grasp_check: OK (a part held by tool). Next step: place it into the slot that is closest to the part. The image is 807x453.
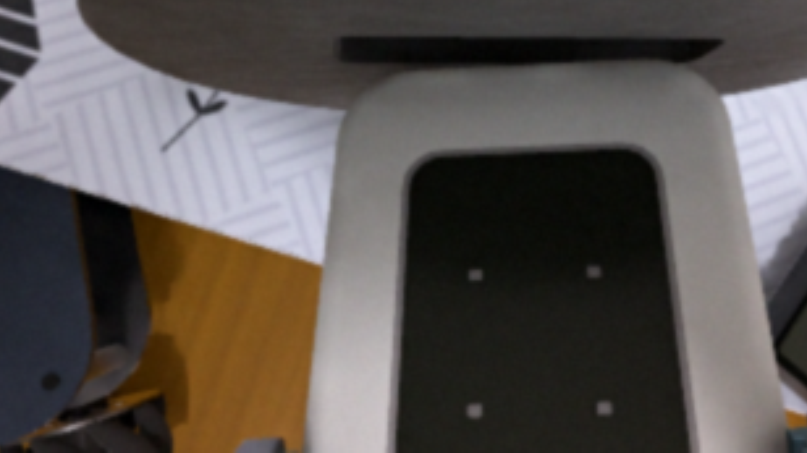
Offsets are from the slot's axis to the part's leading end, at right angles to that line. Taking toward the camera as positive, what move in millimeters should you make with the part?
5.7 mm

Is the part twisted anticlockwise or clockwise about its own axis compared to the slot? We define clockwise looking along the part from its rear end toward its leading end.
anticlockwise

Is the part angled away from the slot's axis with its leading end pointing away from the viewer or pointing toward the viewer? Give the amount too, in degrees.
away, 19°

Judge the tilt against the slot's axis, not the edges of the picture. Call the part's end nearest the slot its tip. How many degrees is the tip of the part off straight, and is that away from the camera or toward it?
19°, away from the camera

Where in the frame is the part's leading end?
(529, 82)

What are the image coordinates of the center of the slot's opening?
(526, 51)

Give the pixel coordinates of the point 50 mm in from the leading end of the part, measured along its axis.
(541, 430)

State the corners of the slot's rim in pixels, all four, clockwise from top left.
(326, 36), (732, 38), (691, 64), (335, 63)

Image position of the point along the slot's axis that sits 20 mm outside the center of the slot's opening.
(531, 185)

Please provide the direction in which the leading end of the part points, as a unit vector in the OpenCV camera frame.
[0.00, -0.85, 0.52]

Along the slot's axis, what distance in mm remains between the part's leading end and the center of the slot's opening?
3.6 mm

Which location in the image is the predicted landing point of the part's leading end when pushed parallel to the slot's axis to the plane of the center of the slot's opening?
(528, 60)

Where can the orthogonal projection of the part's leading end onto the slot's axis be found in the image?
(527, 74)

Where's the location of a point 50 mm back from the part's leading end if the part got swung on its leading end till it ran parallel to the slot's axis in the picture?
(542, 424)

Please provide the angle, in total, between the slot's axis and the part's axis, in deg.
19°
